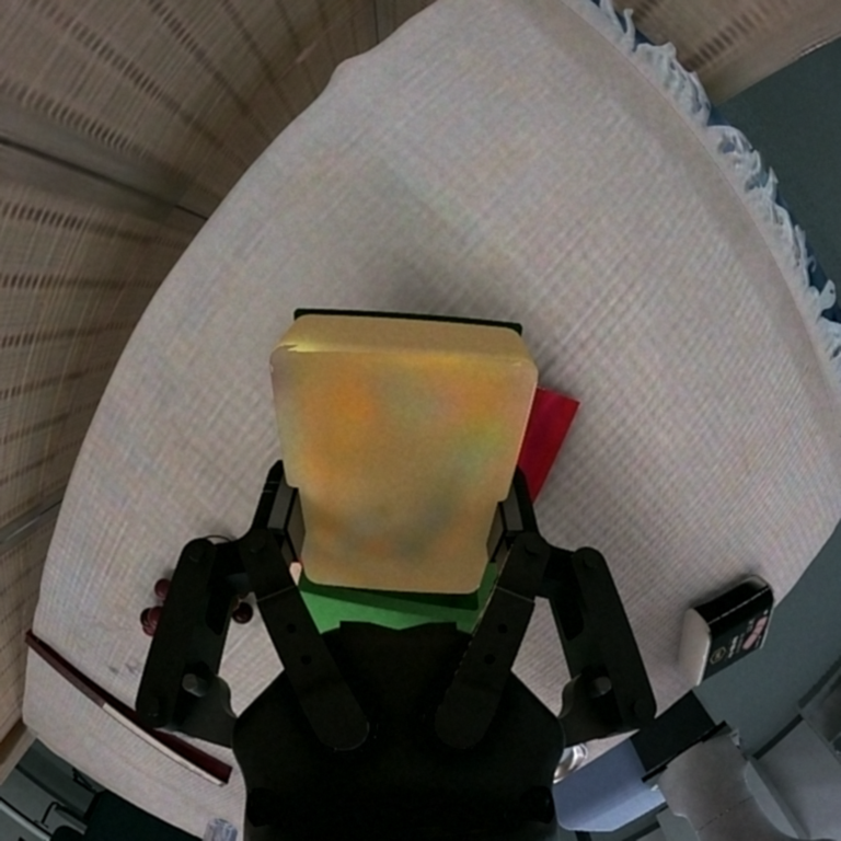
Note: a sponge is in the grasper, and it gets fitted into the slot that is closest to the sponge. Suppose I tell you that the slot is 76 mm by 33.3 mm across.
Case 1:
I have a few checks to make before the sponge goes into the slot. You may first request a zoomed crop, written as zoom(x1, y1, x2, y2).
zoom(190, 230, 630, 670)
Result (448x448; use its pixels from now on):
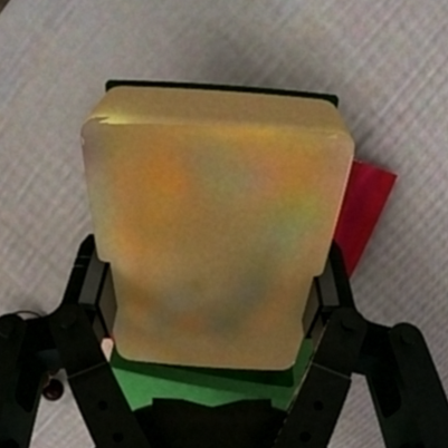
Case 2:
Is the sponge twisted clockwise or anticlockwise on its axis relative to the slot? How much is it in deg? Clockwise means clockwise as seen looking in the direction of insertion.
0.5° clockwise
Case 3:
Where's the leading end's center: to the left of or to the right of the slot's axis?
left
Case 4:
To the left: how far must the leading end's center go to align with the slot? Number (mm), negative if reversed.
-7.6
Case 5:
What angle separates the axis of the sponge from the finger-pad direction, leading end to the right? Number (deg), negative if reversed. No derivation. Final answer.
-0.4
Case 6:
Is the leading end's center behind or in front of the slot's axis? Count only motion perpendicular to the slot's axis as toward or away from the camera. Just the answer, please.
in front
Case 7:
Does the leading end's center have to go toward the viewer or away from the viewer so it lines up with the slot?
away
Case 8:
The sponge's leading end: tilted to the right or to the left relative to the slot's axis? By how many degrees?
13.2° right
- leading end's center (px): (207, 339)
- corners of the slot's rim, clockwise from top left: (149, 306), (289, 335), (294, 388), (139, 360)
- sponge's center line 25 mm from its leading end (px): (208, 302)
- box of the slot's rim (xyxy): [139, 306, 294, 388]
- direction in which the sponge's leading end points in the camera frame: [-0.07, 0.83, 0.56]
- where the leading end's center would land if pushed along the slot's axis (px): (196, 362)
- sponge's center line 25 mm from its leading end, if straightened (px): (224, 304)
